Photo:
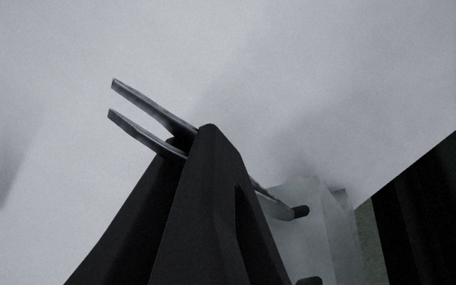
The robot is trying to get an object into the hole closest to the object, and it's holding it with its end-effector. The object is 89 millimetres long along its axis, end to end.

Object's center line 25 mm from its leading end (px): (256, 196)
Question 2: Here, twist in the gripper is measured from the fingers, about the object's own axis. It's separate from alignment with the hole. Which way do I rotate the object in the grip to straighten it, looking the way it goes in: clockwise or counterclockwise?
counterclockwise
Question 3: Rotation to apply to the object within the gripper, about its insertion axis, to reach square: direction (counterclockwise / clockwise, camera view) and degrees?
counterclockwise, 8°
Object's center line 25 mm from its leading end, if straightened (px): (260, 193)
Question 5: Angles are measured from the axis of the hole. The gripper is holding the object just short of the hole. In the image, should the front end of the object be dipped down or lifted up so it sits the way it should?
down
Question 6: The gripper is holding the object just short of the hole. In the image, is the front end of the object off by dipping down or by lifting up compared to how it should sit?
up
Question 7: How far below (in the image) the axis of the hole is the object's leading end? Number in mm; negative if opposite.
+2
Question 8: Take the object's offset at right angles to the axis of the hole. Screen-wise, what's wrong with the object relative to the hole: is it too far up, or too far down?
It's too far down on the screen.
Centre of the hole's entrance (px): (296, 212)
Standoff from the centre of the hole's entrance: 1 mm
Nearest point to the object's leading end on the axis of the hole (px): (295, 211)
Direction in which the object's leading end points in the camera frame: [0.46, 0.37, 0.80]
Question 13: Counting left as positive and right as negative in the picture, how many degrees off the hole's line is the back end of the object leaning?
3°
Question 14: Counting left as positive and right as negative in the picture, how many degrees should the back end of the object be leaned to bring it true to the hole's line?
-3°
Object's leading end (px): (289, 218)
